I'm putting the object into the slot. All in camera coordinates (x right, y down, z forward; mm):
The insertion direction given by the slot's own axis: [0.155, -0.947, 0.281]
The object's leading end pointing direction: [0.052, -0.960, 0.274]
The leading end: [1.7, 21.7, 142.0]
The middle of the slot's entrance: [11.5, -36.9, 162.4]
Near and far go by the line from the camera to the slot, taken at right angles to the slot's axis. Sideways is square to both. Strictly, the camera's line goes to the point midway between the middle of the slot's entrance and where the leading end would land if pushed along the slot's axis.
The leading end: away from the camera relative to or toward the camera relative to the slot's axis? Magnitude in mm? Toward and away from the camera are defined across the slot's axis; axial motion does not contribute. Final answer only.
Toward, 2.8 mm
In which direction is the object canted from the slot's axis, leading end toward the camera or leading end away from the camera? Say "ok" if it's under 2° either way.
ok
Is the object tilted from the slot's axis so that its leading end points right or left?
Left
